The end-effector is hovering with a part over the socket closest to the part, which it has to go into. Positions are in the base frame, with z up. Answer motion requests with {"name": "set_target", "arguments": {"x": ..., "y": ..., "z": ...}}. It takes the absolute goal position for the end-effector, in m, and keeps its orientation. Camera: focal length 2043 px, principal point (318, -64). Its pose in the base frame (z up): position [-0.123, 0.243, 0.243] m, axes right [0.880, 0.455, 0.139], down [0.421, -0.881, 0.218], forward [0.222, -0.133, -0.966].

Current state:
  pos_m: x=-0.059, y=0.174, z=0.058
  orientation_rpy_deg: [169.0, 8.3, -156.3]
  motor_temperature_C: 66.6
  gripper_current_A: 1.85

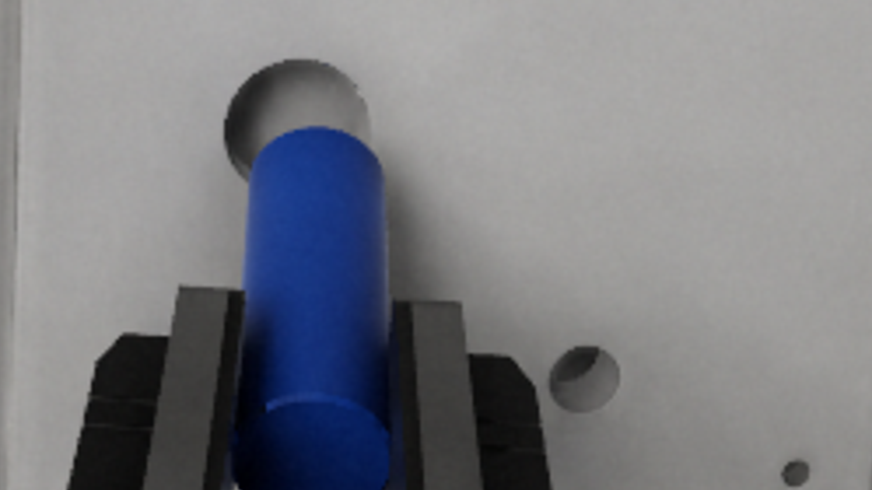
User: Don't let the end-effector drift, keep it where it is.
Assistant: {"name": "set_target", "arguments": {"x": -0.059, "y": 0.174, "z": 0.058}}
